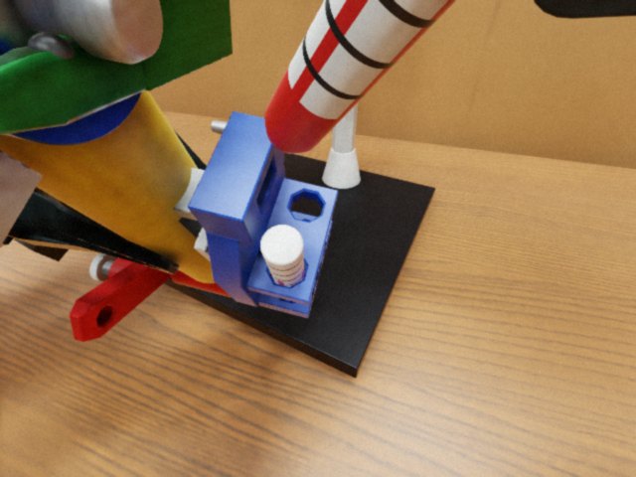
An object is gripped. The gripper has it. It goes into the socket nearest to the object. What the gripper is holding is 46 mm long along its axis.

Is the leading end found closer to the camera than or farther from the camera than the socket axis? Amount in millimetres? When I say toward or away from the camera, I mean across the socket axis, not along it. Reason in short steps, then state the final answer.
Leading end at x=286, y=134, socket at x=306, y=205
Gap along the axis ≈ 41.8 mm
Pushed straight in, it lands at x=296, y=235
Its miss has a component of 29.4 px closer to the camera
Scale that way ≈ 3.13 px/mm
Offset = 29.4 / 3.13 = 9.4 mm
Answer: 9.4 mm closer
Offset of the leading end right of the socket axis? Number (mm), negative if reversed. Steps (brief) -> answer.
Leading end at x=286, y=134, socket at x=306, y=205
Gap along the axis ≈ 41.8 mm
Pushed straight in, it lands at x=296, y=235
Its miss has a component of 11.7 px left
Scale that way ≈ 3.46 px/mm
Offset = 11.7 / 3.46 = 3.4 mm
Answer: -3.4
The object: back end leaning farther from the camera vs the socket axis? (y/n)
No
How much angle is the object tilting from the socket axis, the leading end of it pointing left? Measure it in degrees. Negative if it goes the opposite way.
25
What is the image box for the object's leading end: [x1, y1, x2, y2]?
[262, 111, 308, 157]
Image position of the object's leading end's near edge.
x=285, y=156
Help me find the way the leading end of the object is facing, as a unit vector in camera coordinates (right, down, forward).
[-0.46, 0.21, 0.86]
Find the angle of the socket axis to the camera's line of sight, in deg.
28
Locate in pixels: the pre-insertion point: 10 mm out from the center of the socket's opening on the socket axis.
x=306, y=187
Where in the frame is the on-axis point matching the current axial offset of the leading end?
x=304, y=89
